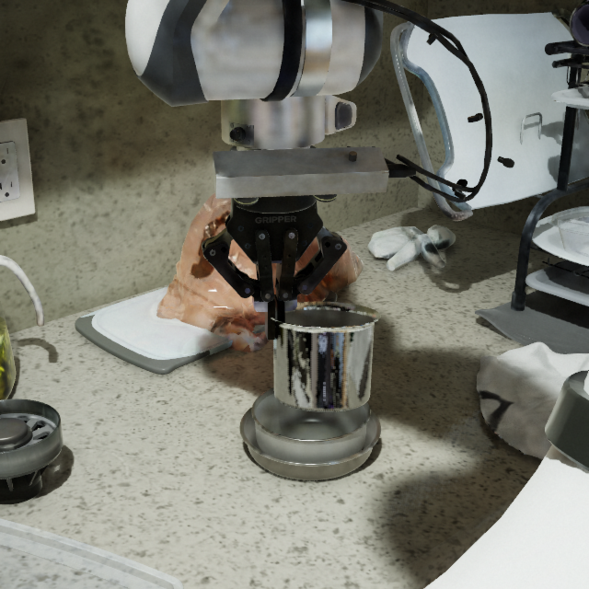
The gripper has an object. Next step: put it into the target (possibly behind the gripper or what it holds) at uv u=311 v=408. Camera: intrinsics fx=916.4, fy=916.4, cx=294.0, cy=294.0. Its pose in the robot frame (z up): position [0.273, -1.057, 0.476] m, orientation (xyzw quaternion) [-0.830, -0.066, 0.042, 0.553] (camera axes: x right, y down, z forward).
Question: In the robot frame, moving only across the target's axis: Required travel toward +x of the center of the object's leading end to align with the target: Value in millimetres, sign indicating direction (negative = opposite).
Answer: -9.4

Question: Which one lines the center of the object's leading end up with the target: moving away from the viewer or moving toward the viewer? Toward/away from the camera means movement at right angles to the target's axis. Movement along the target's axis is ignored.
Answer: toward

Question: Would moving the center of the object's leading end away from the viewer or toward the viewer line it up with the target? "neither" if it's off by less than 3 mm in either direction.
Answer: toward

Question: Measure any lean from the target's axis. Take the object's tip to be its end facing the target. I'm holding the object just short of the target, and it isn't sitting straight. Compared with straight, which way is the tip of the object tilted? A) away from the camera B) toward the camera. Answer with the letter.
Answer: B

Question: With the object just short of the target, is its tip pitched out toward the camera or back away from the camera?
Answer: Out toward the camera

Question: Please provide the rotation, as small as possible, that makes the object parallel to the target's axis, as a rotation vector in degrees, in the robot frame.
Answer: [11, 1, 0]

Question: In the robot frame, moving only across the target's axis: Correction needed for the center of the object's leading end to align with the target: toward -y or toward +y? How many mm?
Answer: -y, 6.1 mm

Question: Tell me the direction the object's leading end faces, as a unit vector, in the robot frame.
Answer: [0.02, -0.19, -0.98]

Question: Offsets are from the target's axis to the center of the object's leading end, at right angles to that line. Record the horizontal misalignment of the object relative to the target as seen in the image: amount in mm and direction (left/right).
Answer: 10.1 mm right

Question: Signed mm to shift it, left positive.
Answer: 10.1 mm

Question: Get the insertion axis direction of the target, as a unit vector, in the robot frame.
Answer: [0.00, 0.00, -1.00]
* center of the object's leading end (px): [321, 397]
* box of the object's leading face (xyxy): [275, 383, 368, 413]
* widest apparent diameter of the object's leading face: 93 px
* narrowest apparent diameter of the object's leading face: 30 px
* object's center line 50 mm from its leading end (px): [323, 345]
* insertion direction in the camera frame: [0.00, 0.92, 0.39]
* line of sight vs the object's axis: 72 degrees
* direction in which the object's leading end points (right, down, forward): [-0.02, 0.98, 0.21]
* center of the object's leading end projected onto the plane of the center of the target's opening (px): [321, 406]
